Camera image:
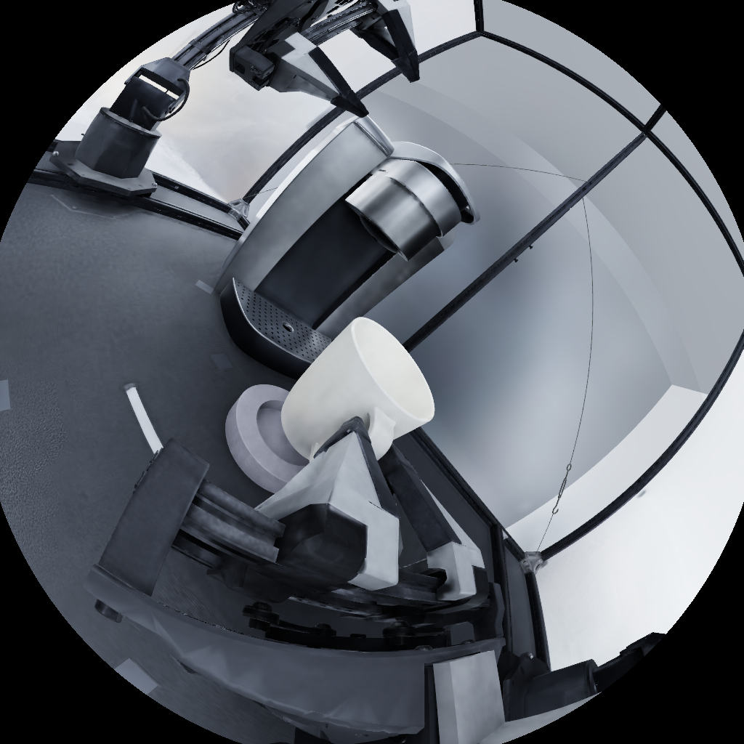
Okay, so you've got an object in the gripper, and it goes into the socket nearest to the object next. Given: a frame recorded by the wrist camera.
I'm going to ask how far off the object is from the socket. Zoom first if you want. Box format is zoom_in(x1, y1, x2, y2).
zoom_in(150, 310, 430, 590)
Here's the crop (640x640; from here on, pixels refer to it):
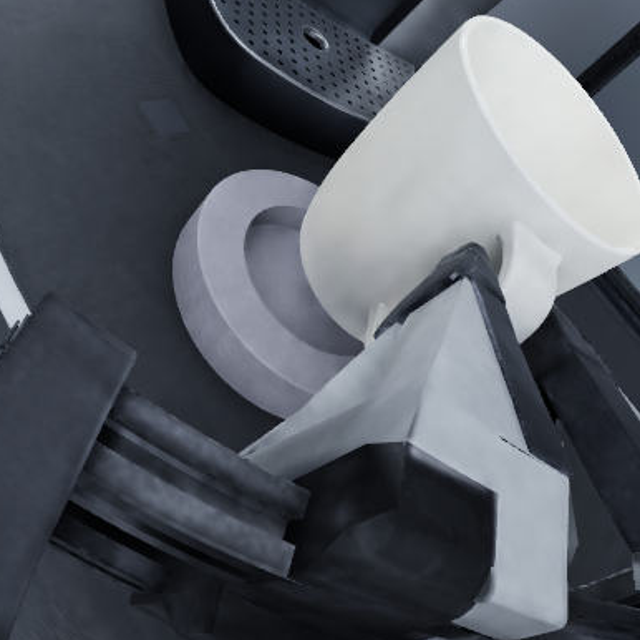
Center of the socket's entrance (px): (319, 277)
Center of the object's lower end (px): (370, 271)
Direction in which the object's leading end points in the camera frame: [-0.73, 0.56, 0.41]
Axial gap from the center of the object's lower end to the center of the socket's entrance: 33.1 mm
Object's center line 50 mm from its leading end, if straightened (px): (471, 183)
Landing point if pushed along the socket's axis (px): (317, 318)
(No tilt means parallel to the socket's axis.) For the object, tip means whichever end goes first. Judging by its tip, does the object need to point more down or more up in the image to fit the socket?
down
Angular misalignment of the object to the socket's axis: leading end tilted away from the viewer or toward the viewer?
Away
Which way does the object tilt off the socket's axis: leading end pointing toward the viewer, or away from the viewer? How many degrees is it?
Away, 7°
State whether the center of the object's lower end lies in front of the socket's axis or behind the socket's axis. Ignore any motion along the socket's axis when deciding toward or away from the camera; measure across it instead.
In front
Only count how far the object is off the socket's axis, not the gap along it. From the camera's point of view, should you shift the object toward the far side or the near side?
The far side
